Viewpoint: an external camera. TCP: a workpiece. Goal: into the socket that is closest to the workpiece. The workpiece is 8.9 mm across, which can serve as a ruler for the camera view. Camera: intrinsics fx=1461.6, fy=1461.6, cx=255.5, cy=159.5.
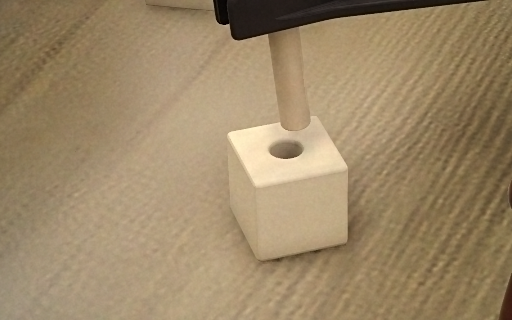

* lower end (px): (295, 122)
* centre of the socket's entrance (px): (286, 147)
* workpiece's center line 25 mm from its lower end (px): (286, 49)
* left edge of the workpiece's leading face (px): (280, 124)
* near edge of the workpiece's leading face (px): (296, 131)
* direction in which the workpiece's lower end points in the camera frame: [0.12, 0.80, 0.59]
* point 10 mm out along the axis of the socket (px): (285, 119)
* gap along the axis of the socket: 9.8 mm
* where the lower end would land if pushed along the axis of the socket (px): (296, 150)
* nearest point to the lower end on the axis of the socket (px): (285, 119)
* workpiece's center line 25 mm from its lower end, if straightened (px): (294, 47)
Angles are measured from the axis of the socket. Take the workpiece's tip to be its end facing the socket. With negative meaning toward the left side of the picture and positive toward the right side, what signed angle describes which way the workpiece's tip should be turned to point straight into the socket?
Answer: -5.3°
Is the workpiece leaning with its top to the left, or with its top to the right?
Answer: Top to the left
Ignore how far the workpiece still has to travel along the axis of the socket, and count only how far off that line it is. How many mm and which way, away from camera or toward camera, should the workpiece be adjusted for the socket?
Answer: 1.8 mm away from the camera.
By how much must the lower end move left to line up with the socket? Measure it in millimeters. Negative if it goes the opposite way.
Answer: 3.0
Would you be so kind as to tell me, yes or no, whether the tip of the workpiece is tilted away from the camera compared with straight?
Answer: Yes
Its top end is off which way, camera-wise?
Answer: Toward the camera.
